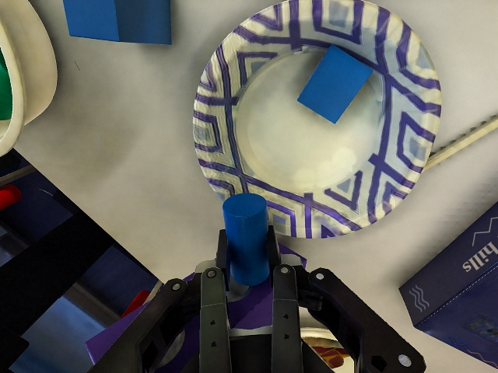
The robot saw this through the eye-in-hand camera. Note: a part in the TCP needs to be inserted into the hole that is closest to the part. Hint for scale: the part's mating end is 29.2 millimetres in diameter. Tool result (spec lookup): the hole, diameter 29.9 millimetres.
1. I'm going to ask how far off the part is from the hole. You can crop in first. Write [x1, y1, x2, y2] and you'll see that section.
[150, 160, 320, 330]
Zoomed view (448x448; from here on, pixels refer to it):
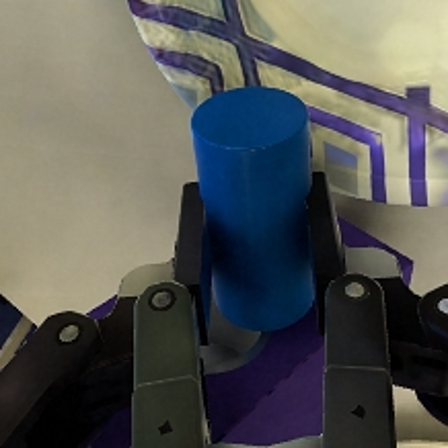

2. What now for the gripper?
Swing the part's back end 6.6° to the right, pivoting on its leading end. Move the part 15.4 mm to the left and 8.4 mm toward the viewer. Then guide it straight in.

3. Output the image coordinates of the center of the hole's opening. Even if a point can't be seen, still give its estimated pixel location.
(209, 319)

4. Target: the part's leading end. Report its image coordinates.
(265, 291)

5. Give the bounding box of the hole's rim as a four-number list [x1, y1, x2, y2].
[154, 279, 262, 364]

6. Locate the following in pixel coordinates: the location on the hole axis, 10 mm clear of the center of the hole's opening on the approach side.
(209, 293)

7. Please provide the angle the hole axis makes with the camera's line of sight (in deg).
42.0°

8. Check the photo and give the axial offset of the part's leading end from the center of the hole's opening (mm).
2.5 mm

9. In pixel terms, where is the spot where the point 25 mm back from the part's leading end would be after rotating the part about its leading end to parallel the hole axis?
(269, 224)

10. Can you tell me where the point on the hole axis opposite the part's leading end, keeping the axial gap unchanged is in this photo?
(209, 312)

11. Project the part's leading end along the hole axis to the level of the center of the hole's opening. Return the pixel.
(264, 298)
